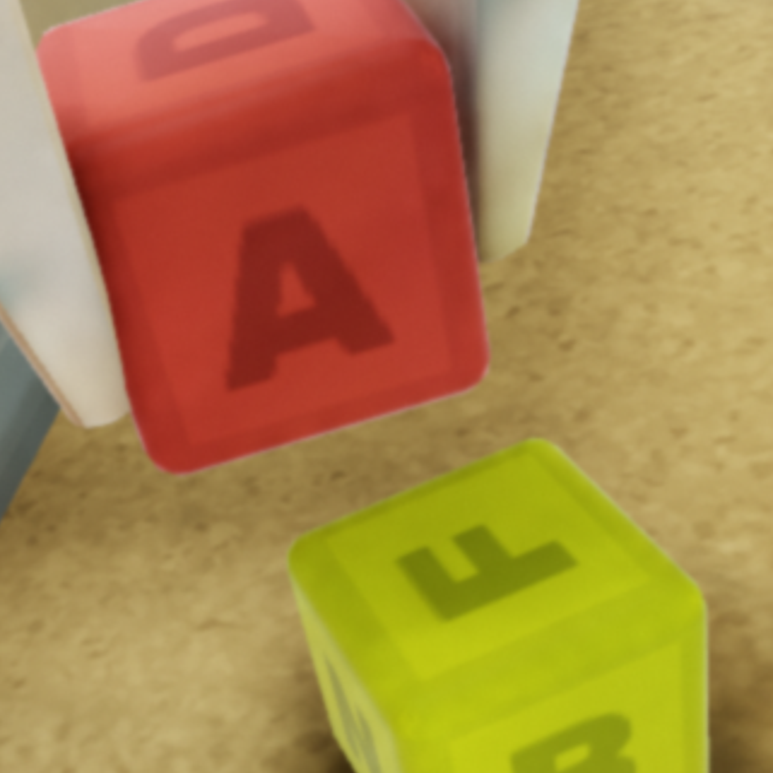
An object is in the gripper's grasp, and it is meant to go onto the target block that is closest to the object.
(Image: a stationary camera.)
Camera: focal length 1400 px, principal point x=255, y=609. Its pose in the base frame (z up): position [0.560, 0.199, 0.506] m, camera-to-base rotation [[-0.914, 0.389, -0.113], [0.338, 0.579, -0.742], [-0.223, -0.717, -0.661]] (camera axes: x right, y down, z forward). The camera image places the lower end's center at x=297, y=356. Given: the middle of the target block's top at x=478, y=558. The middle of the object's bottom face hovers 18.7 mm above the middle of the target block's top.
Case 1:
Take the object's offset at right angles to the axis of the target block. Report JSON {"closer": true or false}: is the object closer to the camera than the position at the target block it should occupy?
{"closer": false}
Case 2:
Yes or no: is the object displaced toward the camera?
No
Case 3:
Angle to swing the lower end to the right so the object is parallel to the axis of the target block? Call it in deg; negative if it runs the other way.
0
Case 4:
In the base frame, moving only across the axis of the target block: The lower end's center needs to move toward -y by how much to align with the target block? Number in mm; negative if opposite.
-19.2
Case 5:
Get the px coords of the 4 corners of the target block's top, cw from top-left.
x=282, y=534, x=541, y=425, x=704, y=585, x=403, y=718
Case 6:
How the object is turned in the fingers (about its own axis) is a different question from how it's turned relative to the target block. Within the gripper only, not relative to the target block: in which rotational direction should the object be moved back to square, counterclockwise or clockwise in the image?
Counterclockwise
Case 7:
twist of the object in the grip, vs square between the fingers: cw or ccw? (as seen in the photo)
cw
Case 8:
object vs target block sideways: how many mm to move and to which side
14.2 mm, right
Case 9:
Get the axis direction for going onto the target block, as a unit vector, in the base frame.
[0.00, 0.00, -1.00]
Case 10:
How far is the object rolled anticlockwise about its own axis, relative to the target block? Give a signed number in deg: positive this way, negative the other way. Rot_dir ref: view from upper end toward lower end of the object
-11
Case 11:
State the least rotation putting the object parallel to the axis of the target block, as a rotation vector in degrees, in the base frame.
[0, 0, 0]
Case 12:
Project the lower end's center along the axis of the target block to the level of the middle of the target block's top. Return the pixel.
x=330, y=495
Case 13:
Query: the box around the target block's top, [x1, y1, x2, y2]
[282, 425, 704, 718]
